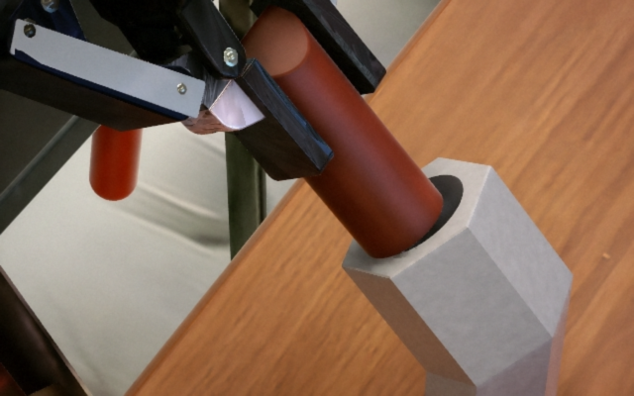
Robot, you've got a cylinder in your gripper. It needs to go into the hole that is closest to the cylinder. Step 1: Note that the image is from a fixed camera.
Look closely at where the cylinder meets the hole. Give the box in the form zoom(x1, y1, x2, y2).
zoom(140, 0, 500, 360)
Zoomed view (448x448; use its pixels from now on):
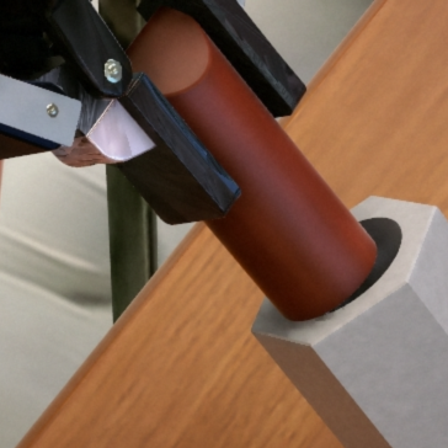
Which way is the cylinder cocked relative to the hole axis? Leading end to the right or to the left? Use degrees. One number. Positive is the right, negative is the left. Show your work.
Leading end at (328, 279)
50 mm back along its center line: (200, 124)
If it were straight, that would be at (205, 120)
The difference has a component of 5.3 px to the left
At about 4.53 px/mm, that's 5.3 / 4.53 = 1.2 mm
Its rear end leans asin(1.2 / 50) = 1° that way, so its leading end points to the right
=> 1
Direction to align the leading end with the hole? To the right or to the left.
Right
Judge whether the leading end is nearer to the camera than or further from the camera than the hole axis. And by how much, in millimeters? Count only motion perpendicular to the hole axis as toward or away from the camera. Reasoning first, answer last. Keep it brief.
Leading end at (328, 279), hole at (341, 267)
Gap along the axis ≈ 0.8 mm
Pushed straight in, it lands at (330, 281)
Its miss has a component of 4.4 px nearer to the camera
Scale that way ≈ 2.02 px/mm
Offset = 4.4 / 2.02 = 2.2 mm
=> Nearer, 2.2 mm
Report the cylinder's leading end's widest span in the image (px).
118 px
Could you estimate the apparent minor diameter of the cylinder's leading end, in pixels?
54 px
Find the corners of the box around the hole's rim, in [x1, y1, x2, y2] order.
[282, 217, 401, 318]
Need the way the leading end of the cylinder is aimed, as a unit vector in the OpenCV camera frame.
[0.58, 0.69, 0.43]
